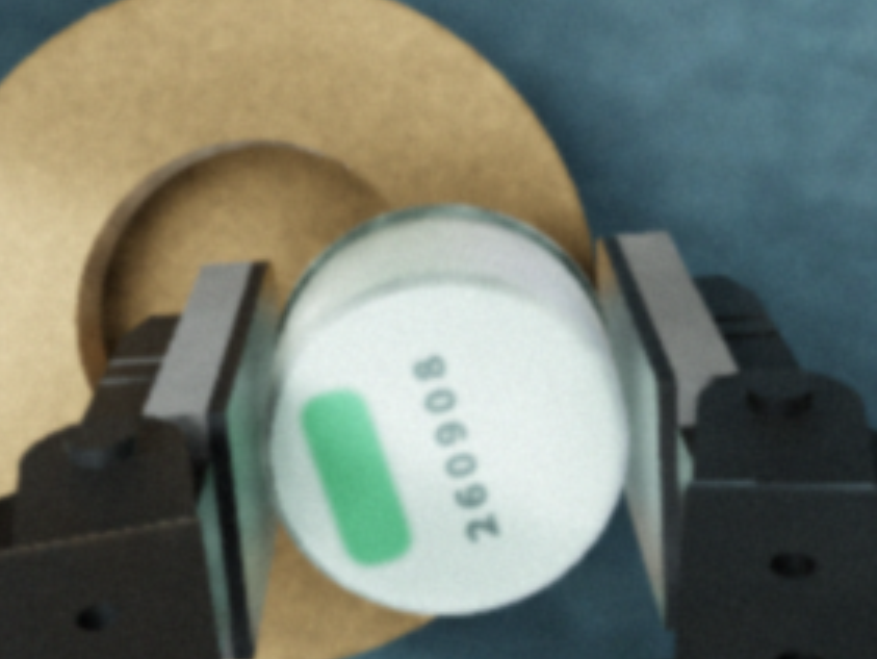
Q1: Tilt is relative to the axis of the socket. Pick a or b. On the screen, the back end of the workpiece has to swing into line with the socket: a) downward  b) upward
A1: b
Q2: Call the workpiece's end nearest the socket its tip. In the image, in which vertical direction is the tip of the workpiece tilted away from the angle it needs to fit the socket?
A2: Up
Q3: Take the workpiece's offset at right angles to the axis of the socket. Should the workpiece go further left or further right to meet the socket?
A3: left
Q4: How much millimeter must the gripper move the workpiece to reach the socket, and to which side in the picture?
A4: 20 mm to the left
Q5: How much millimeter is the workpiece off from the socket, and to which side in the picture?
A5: 20 mm to the right
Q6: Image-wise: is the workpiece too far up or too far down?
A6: Too far down
